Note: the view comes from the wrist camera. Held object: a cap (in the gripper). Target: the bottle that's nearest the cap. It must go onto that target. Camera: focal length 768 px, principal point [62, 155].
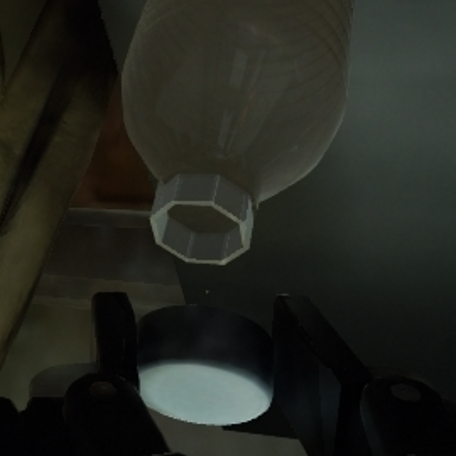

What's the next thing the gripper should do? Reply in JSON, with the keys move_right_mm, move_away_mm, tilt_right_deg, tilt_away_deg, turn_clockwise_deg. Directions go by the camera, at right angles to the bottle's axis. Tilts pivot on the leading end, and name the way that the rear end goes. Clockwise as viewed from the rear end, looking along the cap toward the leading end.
{"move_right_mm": -5.4, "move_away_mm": -1.8, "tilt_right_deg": -4, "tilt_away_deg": -3, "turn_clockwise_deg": 0}
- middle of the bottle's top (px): [198, 233]
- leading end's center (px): [202, 340]
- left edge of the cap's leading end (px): [134, 328]
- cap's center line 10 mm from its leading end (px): [198, 382]
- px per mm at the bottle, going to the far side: 2.6
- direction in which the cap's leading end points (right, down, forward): [0.21, -0.74, 0.64]
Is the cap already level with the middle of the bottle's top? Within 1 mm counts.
no
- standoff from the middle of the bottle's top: 27.6 mm
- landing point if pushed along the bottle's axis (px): [220, 243]
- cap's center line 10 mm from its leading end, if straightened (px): [195, 381]
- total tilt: 4.7°
